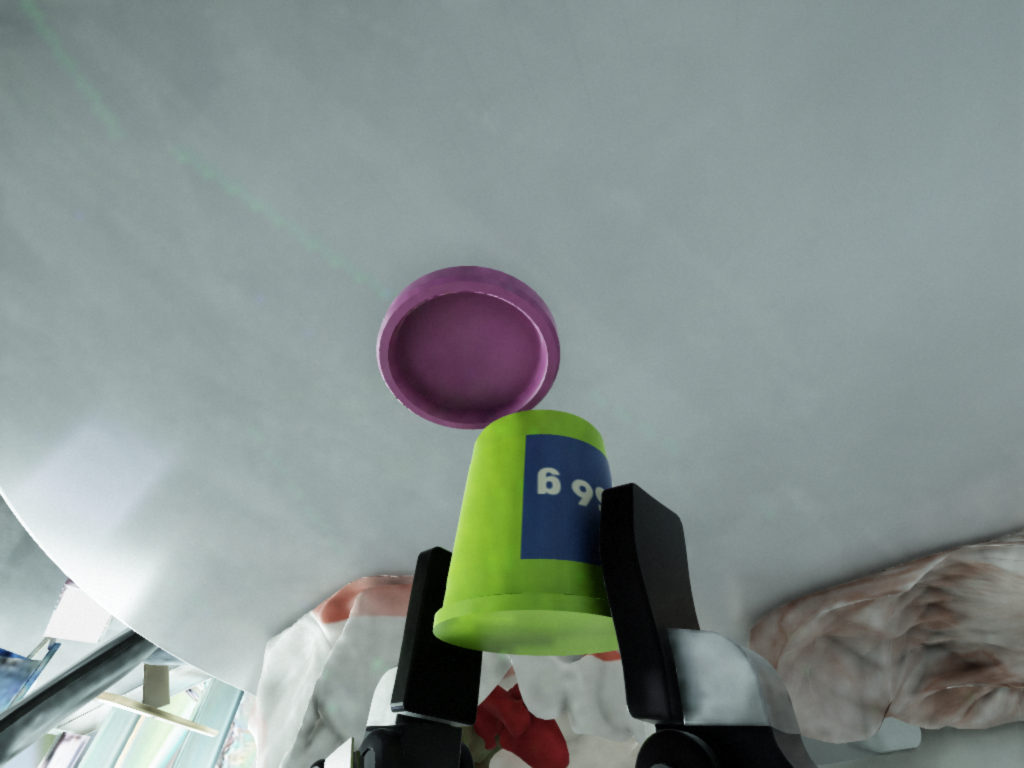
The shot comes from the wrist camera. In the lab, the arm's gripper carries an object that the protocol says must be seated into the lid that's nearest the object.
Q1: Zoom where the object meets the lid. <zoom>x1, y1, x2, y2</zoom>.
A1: <zoom>210, 148, 830, 768</zoom>
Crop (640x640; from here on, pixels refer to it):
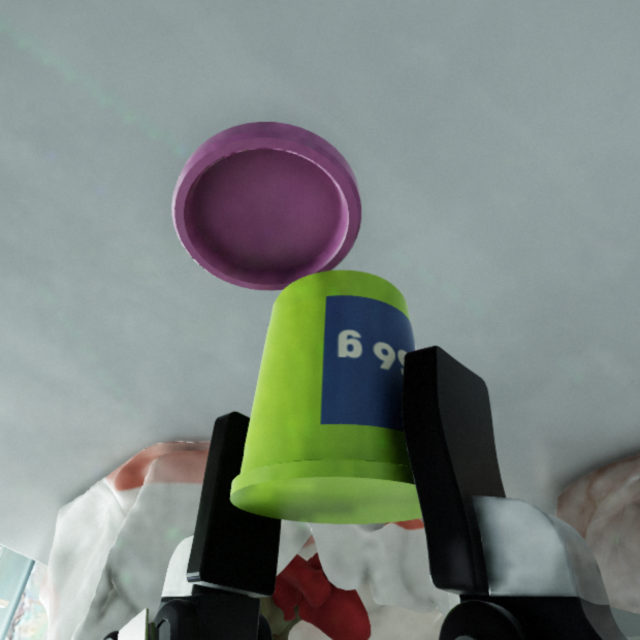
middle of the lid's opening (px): (265,224)
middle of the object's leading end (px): (338,309)
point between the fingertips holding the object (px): (333,387)
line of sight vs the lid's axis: 38°
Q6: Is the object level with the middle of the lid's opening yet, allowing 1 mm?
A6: no
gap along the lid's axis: 9.3 mm
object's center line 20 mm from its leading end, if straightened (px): (341,373)
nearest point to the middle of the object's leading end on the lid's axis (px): (262,247)
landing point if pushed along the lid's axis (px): (338,285)
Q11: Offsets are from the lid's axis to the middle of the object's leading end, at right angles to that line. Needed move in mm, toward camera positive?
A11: 20.9 mm
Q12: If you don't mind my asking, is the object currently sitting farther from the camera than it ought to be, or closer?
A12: farther
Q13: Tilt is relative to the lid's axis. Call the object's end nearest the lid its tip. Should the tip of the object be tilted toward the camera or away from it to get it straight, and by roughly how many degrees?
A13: Away from the camera, 10°
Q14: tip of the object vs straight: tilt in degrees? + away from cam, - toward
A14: -10°
